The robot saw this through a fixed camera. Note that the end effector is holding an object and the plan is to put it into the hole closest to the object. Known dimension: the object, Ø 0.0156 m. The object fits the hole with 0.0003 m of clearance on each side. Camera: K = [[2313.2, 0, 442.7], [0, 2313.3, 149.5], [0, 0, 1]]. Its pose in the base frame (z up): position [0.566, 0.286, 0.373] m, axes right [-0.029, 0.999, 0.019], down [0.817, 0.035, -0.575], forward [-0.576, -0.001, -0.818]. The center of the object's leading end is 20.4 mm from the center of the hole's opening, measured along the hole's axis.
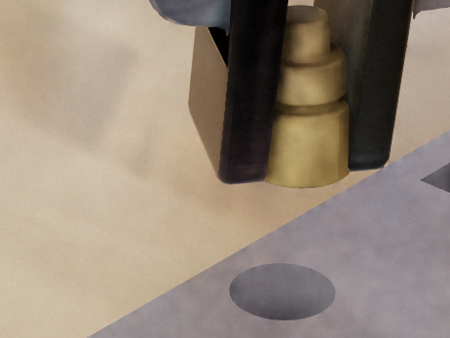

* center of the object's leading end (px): x=300, y=168
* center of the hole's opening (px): x=282, y=291
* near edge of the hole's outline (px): x=281, y=320
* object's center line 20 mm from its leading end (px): x=301, y=41
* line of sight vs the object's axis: 66°
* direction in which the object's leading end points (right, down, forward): [-0.04, 0.92, 0.40]
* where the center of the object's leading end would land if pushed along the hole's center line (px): x=295, y=286
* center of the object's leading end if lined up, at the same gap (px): x=286, y=172
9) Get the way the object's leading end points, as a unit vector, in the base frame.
[0.52, 0.00, -0.85]
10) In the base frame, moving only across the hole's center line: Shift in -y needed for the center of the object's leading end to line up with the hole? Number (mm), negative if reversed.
2
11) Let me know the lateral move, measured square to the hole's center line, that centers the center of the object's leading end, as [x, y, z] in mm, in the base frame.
[1.4, -1.9, 0.8]
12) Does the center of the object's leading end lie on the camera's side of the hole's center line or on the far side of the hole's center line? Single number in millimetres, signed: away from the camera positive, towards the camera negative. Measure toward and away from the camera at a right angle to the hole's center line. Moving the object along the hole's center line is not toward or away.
2
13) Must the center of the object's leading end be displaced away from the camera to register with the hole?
no
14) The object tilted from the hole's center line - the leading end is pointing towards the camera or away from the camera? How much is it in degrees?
towards, 5°
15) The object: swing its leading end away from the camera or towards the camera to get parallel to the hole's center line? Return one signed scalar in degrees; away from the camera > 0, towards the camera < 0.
5
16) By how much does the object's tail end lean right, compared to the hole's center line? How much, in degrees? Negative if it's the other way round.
-1
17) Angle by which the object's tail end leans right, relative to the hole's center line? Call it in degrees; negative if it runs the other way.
-1
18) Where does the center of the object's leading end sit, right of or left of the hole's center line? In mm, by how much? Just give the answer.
right, 2 mm
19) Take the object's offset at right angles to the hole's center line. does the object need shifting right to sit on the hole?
no
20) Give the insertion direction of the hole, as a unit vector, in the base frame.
[0.45, -0.03, -0.89]
